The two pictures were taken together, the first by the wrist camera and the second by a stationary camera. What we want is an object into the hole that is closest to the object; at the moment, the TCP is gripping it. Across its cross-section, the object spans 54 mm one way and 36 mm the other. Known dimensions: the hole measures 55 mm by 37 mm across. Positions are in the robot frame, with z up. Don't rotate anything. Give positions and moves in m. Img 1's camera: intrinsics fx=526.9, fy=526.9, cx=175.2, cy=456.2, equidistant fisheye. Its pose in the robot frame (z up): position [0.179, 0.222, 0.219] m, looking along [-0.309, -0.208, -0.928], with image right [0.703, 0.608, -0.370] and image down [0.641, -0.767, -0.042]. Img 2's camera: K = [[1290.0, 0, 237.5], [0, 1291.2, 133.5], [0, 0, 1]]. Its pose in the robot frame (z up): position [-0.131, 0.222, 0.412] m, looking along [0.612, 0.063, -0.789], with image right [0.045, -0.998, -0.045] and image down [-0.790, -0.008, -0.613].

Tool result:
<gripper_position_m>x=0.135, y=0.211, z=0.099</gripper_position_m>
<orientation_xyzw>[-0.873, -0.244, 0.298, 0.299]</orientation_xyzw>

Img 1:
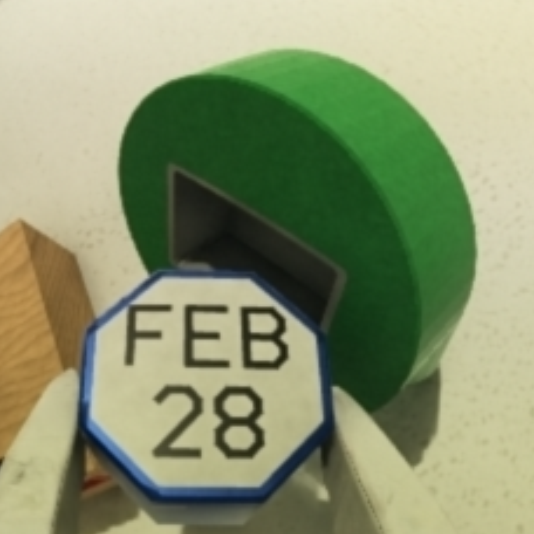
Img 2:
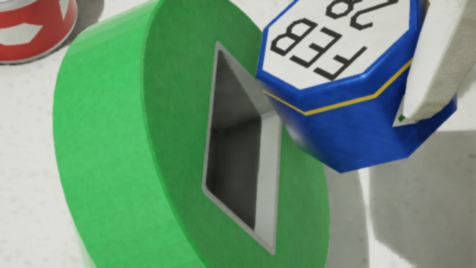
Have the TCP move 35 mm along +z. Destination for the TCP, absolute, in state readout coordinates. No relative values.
x=0.135, y=0.211, z=0.134
